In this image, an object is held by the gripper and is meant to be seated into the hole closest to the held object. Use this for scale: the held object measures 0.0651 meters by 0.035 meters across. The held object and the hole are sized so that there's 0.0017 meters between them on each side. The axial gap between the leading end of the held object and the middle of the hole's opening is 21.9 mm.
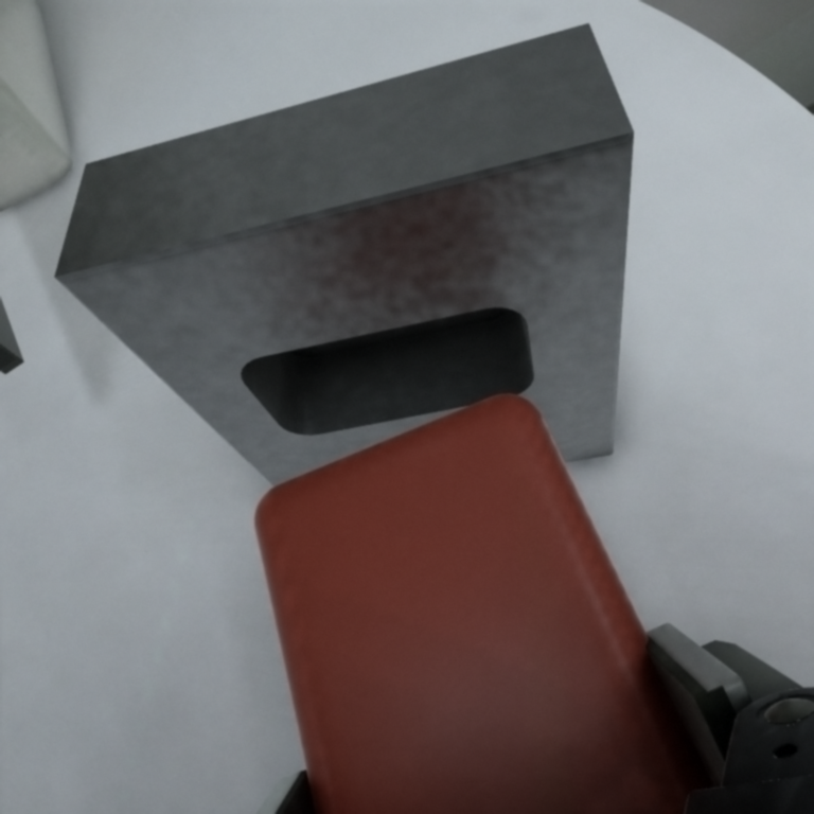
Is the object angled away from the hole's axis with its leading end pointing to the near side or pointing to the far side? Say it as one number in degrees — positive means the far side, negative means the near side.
-3
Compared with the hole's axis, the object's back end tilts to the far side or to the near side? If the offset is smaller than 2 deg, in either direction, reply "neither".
far side
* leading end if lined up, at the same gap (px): (398, 458)
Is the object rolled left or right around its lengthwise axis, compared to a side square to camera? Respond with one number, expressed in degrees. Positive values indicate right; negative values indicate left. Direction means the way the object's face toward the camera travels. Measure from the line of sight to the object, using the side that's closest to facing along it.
-8
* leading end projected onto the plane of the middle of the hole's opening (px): (391, 379)
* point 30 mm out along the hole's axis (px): (400, 491)
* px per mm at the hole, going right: 4.1
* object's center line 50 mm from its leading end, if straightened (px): (416, 694)
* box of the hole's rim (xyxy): [227, 300, 536, 439]
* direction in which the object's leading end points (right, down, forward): [-0.31, -0.83, 0.46]
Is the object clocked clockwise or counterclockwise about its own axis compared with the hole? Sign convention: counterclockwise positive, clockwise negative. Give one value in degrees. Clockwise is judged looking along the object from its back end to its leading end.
1
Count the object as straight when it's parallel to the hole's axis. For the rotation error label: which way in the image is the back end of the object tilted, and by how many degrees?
Right, 13°
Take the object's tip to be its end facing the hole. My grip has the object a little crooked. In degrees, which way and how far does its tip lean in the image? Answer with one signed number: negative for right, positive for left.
13°
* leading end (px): (397, 458)
